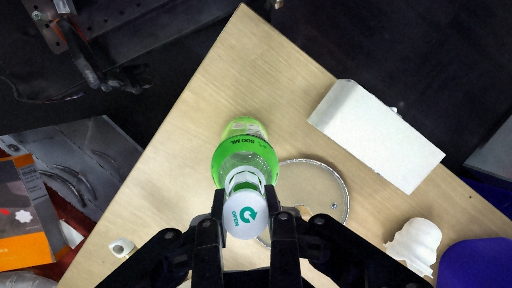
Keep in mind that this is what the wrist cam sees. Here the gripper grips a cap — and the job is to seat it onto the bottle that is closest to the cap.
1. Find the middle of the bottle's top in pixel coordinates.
(245, 195)
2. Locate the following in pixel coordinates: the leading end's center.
(246, 210)
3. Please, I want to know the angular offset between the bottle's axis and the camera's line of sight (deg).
25°
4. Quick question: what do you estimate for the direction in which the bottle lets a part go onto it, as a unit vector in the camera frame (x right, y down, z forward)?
[-0.05, -0.23, 0.97]
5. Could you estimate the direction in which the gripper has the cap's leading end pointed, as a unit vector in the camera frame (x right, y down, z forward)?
[-0.02, 0.12, 0.99]
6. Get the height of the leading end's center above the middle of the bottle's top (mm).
8.9 mm
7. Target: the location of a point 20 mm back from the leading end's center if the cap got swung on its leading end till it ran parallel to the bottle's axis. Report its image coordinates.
(246, 226)
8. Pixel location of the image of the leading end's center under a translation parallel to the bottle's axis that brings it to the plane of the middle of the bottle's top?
(246, 204)
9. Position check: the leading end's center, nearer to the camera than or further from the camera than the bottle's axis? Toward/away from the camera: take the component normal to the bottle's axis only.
Further
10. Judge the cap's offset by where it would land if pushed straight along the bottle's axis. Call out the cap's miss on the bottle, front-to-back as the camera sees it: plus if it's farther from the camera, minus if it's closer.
+6.9 mm
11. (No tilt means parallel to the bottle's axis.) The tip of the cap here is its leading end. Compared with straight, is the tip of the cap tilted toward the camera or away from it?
The tip is tilted 20° away from the camera.
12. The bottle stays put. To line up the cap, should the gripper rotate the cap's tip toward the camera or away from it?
Rotate the tip 20° toward the camera.
